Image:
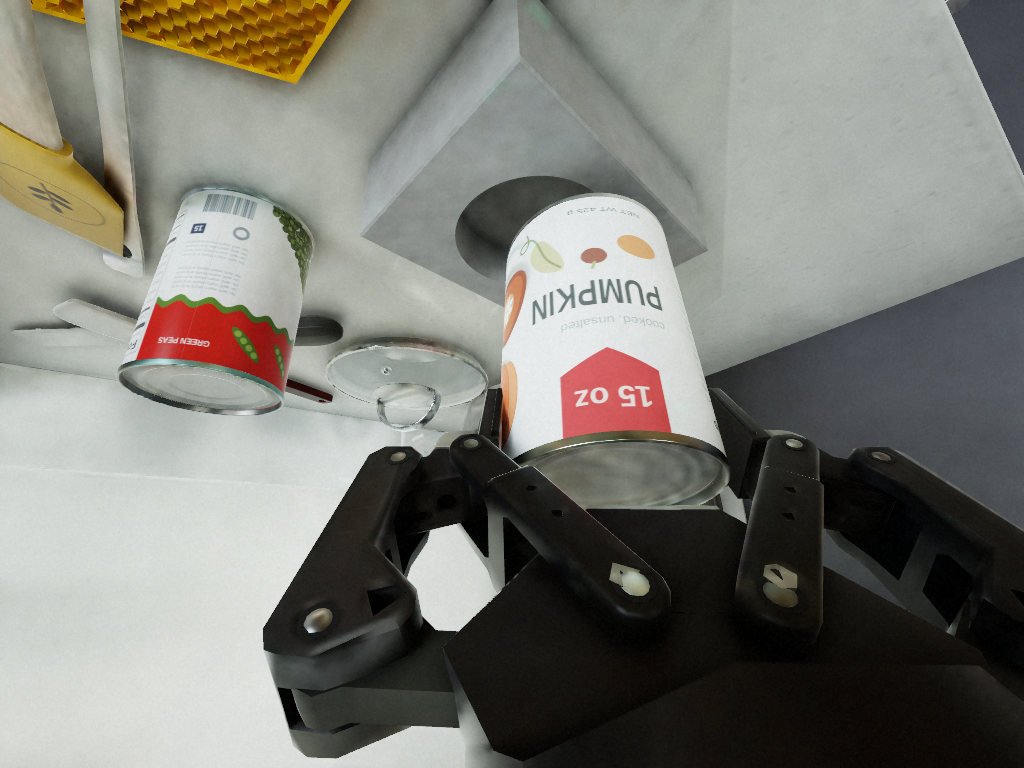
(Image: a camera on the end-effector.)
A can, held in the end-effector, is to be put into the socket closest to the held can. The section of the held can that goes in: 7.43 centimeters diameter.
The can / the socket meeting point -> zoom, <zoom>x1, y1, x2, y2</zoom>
<zoom>340, 10, 890, 560</zoom>
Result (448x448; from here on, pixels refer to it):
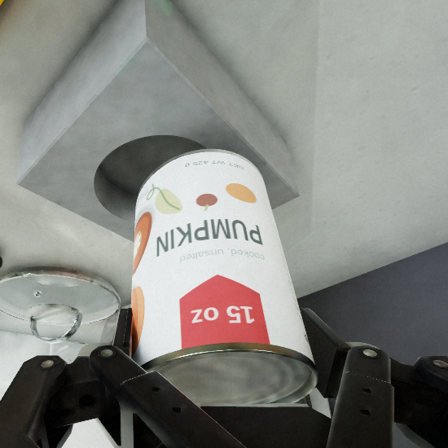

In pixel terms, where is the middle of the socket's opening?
[156, 186]

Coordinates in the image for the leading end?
[198, 206]

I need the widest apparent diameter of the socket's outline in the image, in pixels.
128 px

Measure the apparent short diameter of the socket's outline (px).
88 px

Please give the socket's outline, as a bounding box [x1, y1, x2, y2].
[93, 134, 221, 224]

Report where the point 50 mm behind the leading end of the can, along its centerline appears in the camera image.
[206, 272]

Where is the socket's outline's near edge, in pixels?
[149, 135]

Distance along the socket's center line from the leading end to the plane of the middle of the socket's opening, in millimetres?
22.1 mm

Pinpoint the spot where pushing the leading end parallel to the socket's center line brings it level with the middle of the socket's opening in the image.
[195, 176]

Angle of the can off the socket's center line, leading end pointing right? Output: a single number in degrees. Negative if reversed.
1

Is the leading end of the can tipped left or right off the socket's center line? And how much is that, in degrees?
Right, 1 degree

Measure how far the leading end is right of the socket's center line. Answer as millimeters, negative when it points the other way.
24.1

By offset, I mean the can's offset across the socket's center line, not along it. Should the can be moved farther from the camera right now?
Yes

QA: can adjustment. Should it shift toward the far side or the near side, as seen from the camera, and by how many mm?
Far side, 4.7 mm

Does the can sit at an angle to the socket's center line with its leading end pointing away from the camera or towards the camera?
Away

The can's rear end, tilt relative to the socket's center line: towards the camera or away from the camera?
Towards
